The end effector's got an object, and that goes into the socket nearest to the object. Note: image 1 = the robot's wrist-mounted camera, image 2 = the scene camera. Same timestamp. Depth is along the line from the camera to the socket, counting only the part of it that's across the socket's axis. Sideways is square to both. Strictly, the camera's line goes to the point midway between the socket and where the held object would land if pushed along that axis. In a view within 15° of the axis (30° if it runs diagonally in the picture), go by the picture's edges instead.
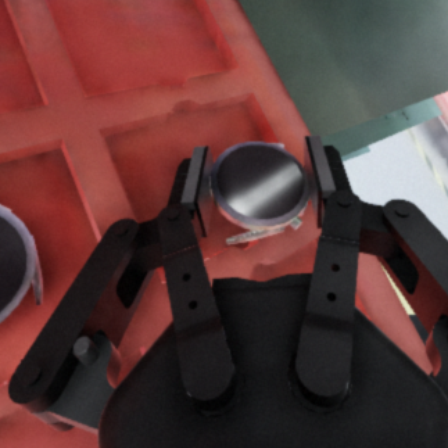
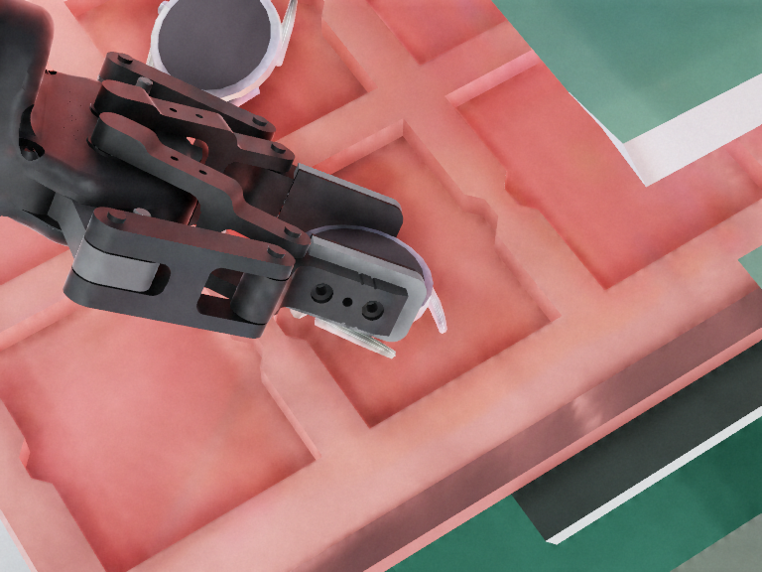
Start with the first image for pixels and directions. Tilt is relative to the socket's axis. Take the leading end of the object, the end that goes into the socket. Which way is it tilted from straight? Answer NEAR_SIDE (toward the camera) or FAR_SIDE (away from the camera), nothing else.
FAR_SIDE
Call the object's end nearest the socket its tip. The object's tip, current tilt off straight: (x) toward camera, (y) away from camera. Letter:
y
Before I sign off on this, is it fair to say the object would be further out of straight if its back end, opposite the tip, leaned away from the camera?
No
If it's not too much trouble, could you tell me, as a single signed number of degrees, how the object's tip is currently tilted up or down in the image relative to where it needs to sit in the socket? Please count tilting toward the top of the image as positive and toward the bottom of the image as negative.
-23°
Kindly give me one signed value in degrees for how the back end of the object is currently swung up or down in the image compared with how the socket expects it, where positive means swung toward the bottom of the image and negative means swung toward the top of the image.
-23°
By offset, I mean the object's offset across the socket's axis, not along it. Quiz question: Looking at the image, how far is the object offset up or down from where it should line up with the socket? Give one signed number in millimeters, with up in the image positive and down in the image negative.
-19.9 mm
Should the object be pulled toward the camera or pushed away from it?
pulled
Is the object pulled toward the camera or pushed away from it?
pushed
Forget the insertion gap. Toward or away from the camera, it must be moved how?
Toward the camera
